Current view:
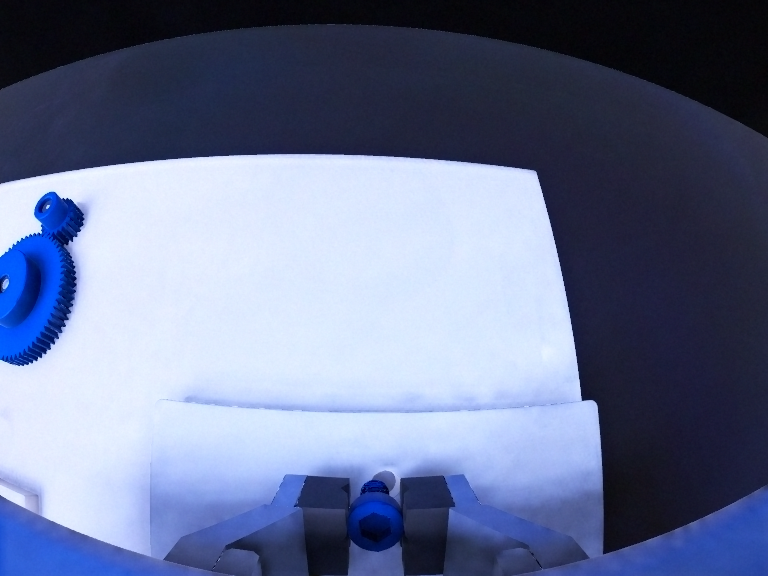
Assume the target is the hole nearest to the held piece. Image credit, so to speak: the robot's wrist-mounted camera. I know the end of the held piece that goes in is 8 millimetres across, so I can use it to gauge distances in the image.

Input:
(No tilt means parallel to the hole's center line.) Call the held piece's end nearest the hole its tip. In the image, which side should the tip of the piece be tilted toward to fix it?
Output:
Left

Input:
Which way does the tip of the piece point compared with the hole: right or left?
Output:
Right

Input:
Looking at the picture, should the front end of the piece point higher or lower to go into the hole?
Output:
lower

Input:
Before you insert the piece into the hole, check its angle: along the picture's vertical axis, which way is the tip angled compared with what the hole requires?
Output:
Up

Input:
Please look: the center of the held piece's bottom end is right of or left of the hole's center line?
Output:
left

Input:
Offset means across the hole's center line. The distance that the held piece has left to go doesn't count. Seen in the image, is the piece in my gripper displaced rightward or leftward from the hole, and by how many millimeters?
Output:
Leftward, 4 mm

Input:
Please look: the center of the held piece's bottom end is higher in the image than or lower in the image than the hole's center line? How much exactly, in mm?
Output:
lower, 2 mm

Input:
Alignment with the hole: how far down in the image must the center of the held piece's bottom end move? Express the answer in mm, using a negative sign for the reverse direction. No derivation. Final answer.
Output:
-2
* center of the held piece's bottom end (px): (374, 492)
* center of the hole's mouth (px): (385, 485)
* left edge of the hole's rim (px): (370, 485)
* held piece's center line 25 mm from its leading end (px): (375, 522)
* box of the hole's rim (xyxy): [370, 470, 400, 499]
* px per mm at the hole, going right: 3.4
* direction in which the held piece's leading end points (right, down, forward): [-0.03, 0.24, 0.97]
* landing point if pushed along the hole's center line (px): (373, 490)
